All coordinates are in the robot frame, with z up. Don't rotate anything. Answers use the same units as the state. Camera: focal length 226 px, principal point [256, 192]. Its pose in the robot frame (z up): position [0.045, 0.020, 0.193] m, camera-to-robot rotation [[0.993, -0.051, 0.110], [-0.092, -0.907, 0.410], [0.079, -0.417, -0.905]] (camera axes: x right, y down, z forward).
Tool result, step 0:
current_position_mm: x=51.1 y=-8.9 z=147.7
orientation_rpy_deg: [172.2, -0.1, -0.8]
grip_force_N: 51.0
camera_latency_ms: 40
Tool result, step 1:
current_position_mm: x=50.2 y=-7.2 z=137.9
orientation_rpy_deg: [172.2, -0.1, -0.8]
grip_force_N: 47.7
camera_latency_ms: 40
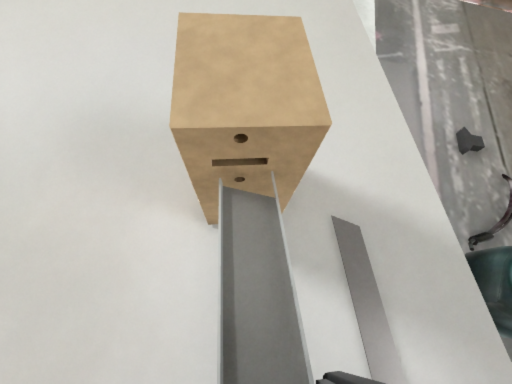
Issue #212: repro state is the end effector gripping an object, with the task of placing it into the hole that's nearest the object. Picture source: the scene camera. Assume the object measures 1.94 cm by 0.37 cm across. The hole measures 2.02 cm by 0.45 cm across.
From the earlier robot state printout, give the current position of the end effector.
x=50.2 y=-7.2 z=137.9
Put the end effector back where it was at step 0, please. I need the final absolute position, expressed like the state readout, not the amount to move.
x=51.1 y=-8.9 z=147.7
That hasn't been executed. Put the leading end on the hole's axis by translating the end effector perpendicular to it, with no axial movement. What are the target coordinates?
x=48.1 y=-7.2 z=141.0
